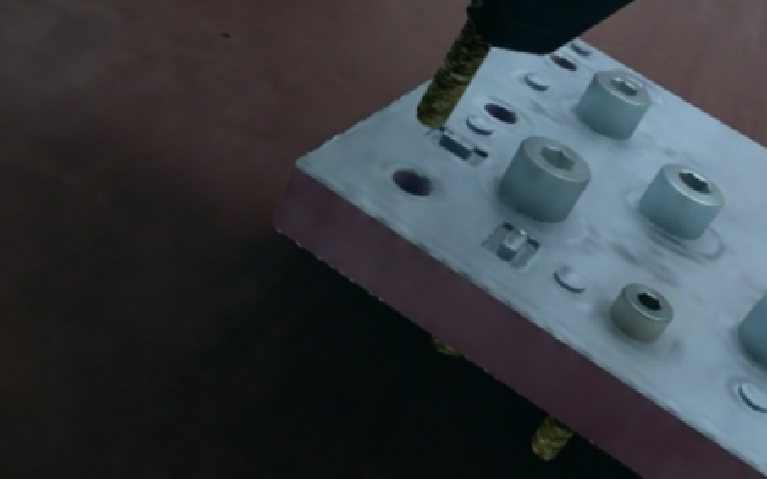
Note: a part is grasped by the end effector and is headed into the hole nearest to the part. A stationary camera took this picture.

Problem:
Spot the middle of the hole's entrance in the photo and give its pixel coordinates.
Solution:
(412, 181)
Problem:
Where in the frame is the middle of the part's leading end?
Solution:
(427, 121)
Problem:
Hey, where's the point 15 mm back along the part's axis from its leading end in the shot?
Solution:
(476, 38)
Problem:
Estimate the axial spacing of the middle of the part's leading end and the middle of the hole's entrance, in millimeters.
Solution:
11.2 mm
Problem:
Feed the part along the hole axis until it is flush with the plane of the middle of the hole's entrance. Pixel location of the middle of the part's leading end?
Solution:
(398, 181)
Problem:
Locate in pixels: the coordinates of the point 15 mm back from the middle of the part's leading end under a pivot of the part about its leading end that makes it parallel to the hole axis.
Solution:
(470, 31)
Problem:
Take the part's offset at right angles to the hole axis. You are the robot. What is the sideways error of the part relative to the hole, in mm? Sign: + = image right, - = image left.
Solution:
-2.0 mm
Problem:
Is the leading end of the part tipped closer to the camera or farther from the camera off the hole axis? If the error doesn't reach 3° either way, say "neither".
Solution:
Farther
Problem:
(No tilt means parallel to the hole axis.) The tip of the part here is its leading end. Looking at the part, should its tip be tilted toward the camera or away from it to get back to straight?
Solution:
toward
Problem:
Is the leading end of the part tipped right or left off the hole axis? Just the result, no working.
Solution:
Left
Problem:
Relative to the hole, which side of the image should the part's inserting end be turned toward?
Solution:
Right
